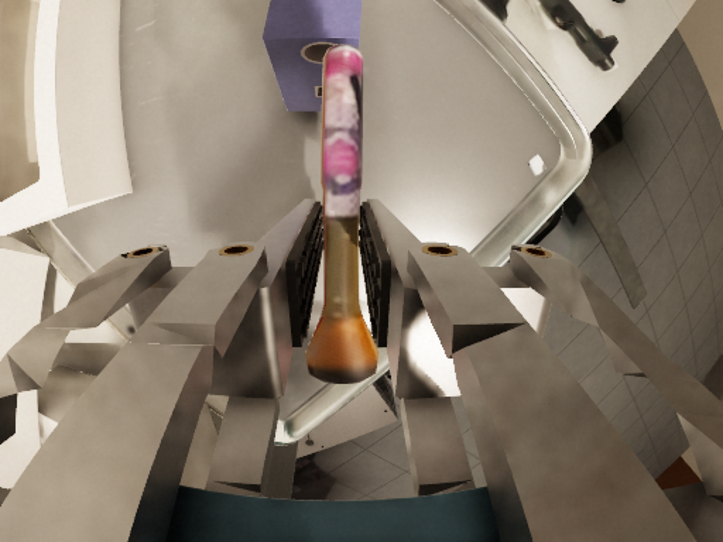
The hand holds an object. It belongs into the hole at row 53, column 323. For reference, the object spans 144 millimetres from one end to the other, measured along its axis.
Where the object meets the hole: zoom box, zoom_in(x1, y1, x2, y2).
zoom_in(230, 0, 440, 210)
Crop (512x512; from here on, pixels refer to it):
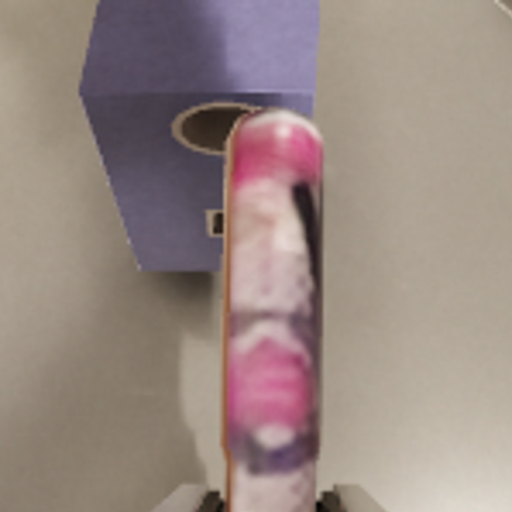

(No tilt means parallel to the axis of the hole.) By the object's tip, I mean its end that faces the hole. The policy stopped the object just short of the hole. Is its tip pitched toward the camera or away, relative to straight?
Its tip is pitched toward the camera.

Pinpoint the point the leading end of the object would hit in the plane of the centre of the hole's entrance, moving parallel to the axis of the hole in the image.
(279, 73)

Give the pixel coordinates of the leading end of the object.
(275, 121)

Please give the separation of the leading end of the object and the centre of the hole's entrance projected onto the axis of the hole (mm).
11 mm

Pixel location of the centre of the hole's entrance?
(227, 130)

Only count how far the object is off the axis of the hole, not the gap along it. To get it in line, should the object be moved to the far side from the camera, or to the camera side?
To the far side from the camera, 19 mm.

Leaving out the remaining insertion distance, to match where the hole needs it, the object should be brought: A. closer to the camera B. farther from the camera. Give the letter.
B

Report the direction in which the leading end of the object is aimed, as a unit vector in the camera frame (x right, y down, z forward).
[0.01, -0.98, -0.19]

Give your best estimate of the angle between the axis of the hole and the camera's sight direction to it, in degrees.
53.9°
